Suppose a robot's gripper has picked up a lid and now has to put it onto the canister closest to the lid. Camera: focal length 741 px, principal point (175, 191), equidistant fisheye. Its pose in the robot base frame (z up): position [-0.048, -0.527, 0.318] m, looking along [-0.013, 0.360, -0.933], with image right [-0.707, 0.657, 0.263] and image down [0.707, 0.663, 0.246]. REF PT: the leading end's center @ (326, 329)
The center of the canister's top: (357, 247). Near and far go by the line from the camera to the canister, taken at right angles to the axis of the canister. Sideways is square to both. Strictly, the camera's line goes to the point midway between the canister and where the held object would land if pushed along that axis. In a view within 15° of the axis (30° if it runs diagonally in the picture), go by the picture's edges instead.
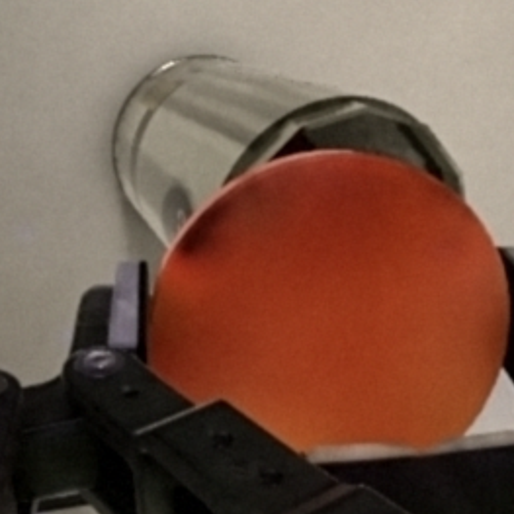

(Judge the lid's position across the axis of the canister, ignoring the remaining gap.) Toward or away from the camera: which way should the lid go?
Away from the camera
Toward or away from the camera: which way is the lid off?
Toward the camera
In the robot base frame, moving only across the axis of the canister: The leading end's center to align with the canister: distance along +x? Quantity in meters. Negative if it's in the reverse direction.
-0.020
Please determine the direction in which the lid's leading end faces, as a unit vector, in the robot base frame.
[-0.10, 0.24, -0.96]
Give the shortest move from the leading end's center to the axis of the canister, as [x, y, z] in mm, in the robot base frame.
[-20.3, 7.5, 0.0]
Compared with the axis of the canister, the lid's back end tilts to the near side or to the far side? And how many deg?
Near side, 15 degrees
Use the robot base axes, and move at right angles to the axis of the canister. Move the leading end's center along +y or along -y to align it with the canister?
+y
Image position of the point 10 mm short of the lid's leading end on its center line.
(337, 345)
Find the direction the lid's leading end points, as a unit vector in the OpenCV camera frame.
[-0.02, -0.15, 0.99]
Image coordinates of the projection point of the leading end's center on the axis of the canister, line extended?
(410, 281)
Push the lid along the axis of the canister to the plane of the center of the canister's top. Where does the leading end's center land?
(282, 287)
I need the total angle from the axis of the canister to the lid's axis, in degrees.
15 degrees
